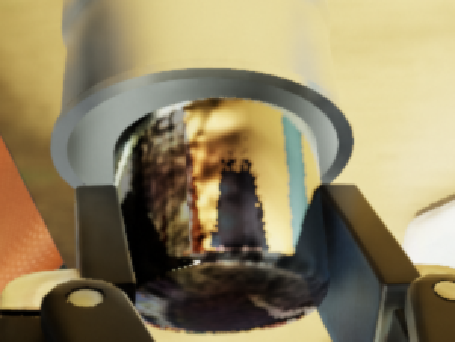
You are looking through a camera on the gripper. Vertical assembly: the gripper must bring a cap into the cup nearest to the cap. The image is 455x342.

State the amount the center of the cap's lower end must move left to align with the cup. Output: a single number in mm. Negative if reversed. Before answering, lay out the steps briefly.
Leading end at (215, 149), cup at (202, 150)
Gap along the axis ≈ 2.7 mm
Pushed straight in, it lands at (214, 136)
Its miss has a component of 12.9 px right
Scale that way ≈ 5.3 px/mm
Offset = 12.9 / 5.3 = 2.4 mm
Final answer: 2.4
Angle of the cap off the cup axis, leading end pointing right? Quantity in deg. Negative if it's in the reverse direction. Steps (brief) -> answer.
Leading end at (215, 149)
30 mm back along its center line: (223, 301)
If it were straight, that would be at (221, 300)
The difference has a component of 1.7 px right
At about 5.79 px/mm, that's 1.7 / 5.79 = 0.3 mm
Its rear end leans asin(0.3 / 30) = 1° that way, so its leading end points left
Final answer: -1
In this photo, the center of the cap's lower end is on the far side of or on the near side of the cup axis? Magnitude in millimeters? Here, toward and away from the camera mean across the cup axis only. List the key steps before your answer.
Leading end at (215, 149), cup at (202, 150)
Gap along the axis ≈ 2.7 mm
Pushed straight in, it lands at (214, 136)
Its miss has a component of 13.0 px to the near side
Scale that way ≈ 2.69 px/mm
Offset = 13.0 / 2.69 = 4.8 mm
Final answer: near side, 4.8 mm
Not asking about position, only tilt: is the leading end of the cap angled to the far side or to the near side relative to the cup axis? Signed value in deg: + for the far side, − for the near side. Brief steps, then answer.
Leading end at (215, 149)
30 mm back along its center line: (223, 301)
If it were straight, that would be at (221, 300)
The difference has a component of 0.2 px to the far side
At about 2.12 px/mm, that's 0.2 / 2.12 = 0.1 mm
Its rear end leans asin(0.1 / 30) = 0° that way
Final answer: 0
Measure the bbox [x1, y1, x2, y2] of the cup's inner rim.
[66, 73, 335, 210]
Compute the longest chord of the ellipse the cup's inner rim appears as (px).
269 px
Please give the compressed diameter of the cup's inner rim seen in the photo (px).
137 px
